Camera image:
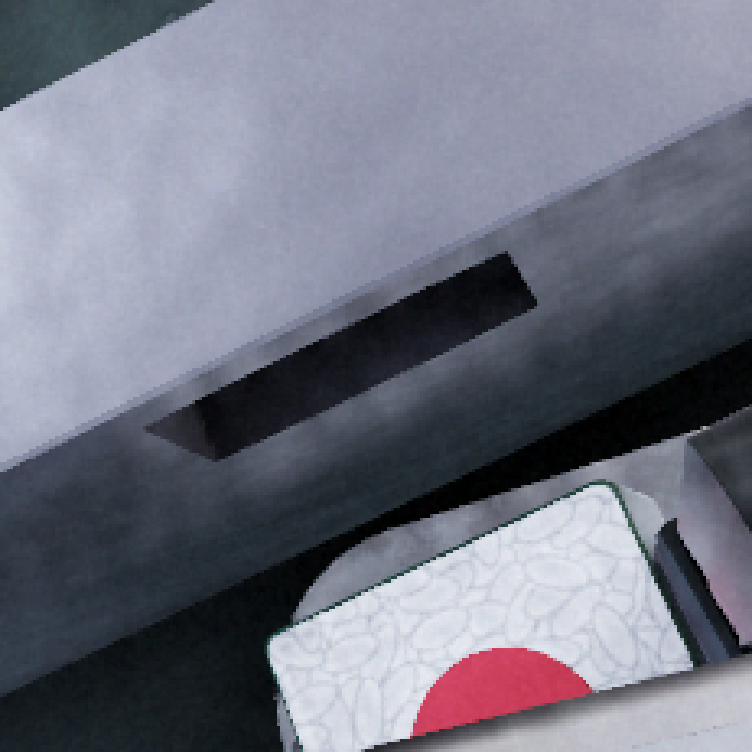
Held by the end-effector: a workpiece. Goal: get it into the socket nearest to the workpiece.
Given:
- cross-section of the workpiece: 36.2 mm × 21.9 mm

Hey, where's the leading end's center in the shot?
x=461, y=561
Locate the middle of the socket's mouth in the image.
x=350, y=363
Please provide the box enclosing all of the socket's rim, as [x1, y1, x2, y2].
[138, 248, 539, 463]
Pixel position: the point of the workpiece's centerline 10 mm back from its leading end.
x=503, y=660
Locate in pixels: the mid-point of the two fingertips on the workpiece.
x=497, y=685
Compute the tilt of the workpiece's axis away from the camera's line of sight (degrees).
82.1°
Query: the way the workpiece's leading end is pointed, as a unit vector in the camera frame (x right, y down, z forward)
[-0.37, -0.86, 0.36]
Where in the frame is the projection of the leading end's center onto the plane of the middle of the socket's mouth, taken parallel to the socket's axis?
x=378, y=371
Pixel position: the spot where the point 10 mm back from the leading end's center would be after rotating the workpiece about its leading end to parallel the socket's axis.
x=505, y=660
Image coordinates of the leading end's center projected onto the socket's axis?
x=436, y=560
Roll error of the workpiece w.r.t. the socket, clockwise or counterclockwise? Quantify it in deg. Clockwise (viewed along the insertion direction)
Counterclockwise, 6.4°
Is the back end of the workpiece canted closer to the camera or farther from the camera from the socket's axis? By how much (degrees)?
Farther, 0.6°
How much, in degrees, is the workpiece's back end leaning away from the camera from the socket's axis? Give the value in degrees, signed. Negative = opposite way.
0.6
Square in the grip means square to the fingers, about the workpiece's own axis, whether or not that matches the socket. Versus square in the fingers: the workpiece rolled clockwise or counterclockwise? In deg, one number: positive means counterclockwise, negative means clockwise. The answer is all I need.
4.6
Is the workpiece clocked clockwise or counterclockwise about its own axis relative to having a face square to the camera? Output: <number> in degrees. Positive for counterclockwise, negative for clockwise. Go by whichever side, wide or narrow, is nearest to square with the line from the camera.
13.9
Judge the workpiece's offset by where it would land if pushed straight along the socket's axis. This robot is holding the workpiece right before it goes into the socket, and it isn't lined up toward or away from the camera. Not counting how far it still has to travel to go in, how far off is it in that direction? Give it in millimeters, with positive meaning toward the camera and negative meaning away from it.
-6.4 mm
